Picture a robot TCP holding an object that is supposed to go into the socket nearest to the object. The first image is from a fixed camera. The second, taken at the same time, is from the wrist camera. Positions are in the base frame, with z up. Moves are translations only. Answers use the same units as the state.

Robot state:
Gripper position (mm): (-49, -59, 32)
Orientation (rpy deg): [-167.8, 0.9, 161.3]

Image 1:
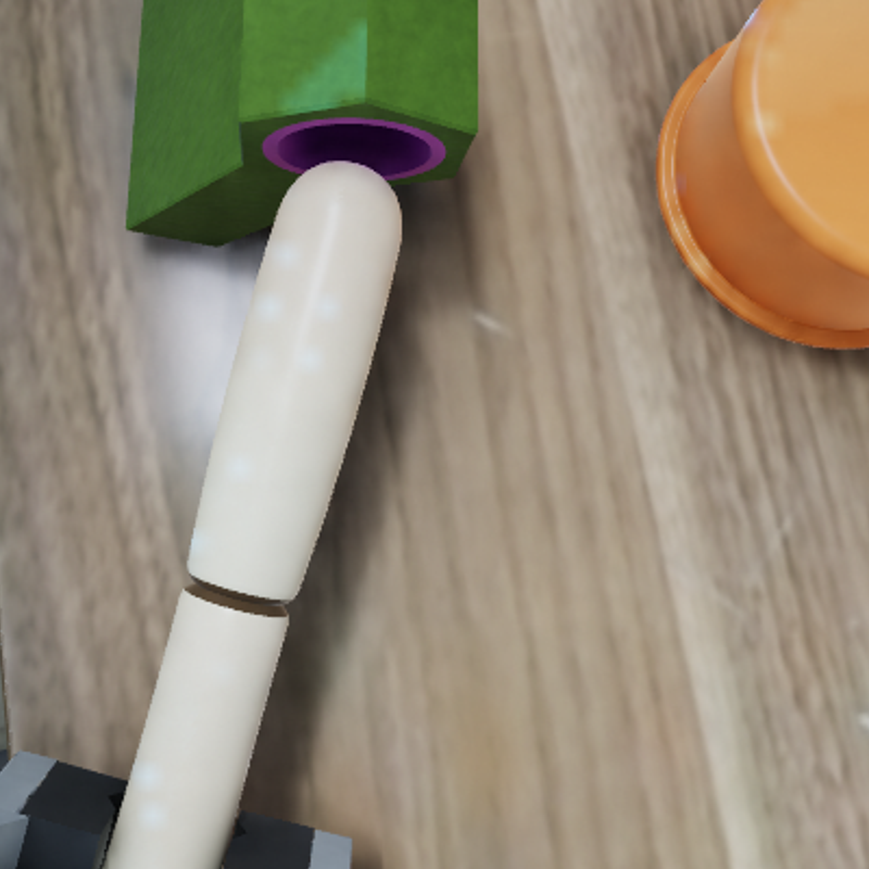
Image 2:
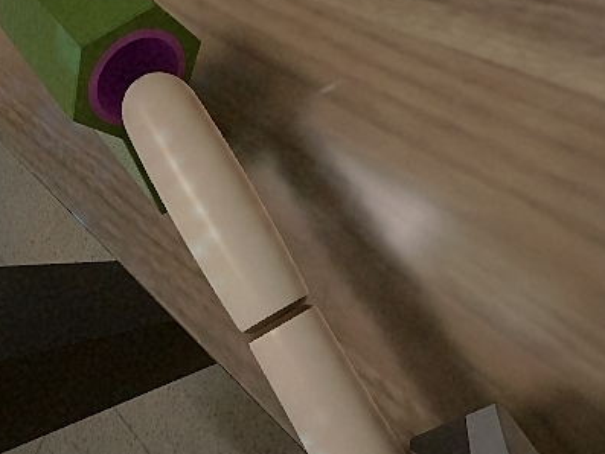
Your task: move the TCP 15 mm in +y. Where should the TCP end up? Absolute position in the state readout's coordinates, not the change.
(-49, -44, 32)
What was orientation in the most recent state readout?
[-167.8, 0.9, 161.3]
